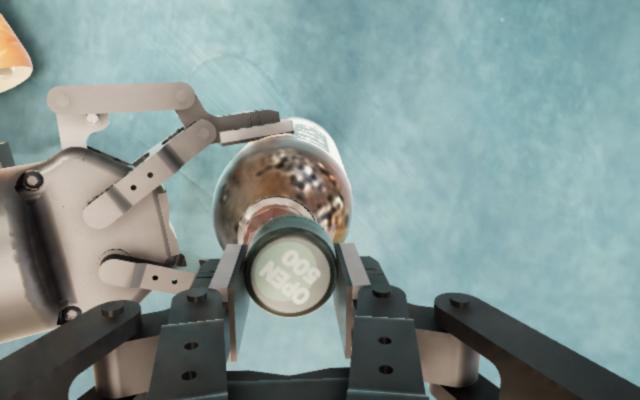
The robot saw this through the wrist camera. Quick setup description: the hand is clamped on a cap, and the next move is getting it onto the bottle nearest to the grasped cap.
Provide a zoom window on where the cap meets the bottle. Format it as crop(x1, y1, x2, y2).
crop(180, 160, 350, 330)
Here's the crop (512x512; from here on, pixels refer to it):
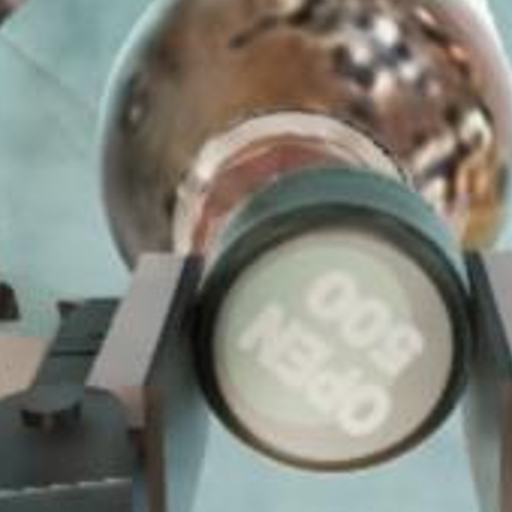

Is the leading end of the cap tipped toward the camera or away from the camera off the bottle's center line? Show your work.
If it were straight, the cap would be seen about 21° from end-on
It's seen about 19° from end-on
Its tail end leans 21 - 19 = 2° toward the camera, so its leading end points away from the camera
Final answer: away
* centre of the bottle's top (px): (284, 277)
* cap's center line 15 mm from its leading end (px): (334, 334)
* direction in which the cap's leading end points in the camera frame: [-0.05, -0.21, 0.98]
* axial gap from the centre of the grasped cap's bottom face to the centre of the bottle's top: 3.3 mm
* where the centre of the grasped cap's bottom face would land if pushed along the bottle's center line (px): (336, 277)
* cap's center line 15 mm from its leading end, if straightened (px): (331, 338)
